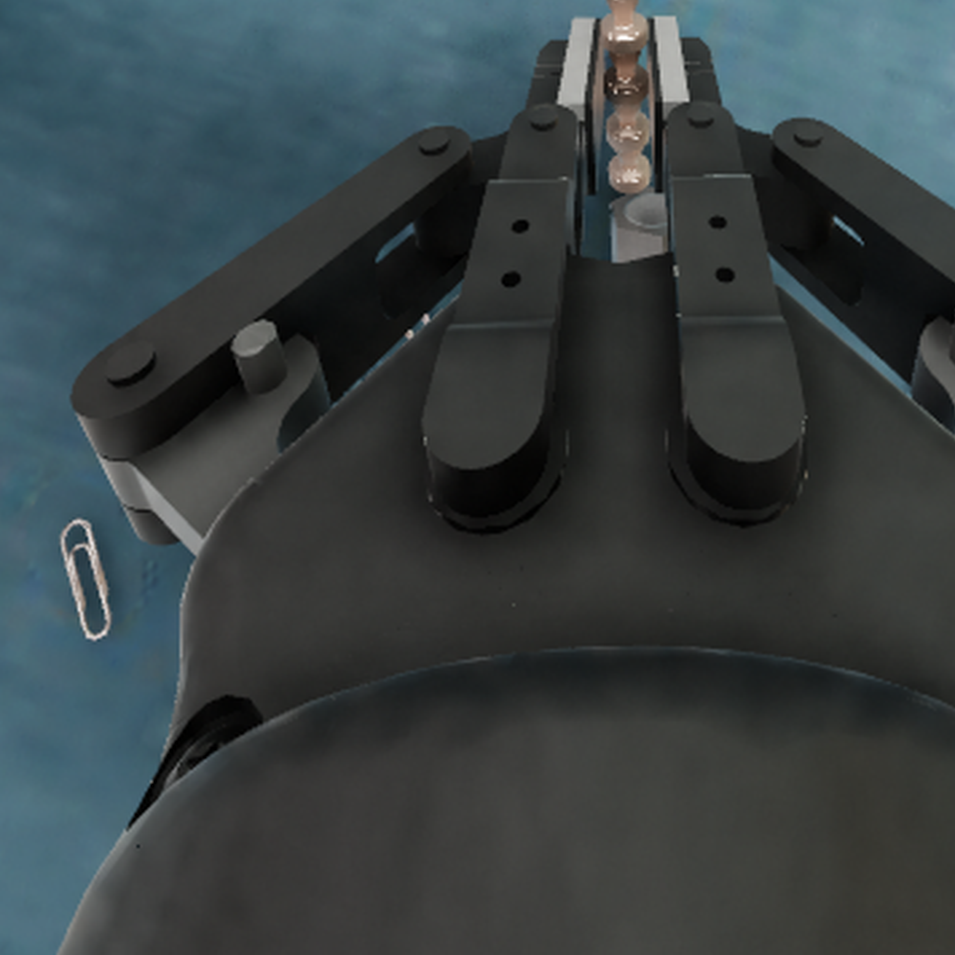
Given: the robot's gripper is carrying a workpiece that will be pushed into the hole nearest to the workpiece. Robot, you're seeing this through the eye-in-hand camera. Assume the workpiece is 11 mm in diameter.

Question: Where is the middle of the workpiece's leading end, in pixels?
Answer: (629, 177)
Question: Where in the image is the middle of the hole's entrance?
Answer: (653, 209)
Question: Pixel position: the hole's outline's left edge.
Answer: (626, 210)
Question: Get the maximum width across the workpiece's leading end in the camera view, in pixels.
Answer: 41 px
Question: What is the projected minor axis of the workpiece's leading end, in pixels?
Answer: 34 px
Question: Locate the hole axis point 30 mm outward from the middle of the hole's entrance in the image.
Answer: (651, 103)
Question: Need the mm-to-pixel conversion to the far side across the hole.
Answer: 2.2
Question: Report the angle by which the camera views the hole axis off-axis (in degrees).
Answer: 57°
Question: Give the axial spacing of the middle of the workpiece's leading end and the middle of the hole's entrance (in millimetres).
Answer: 6 mm
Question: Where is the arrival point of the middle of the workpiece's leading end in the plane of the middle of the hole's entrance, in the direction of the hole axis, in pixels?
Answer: (630, 199)
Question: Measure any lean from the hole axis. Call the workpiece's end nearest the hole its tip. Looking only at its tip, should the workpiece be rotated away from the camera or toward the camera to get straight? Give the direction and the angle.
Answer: Toward the camera, 21°
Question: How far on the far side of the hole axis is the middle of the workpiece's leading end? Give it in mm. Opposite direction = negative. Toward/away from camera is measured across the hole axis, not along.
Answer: 5
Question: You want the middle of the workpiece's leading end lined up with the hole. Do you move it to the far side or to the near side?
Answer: Near side
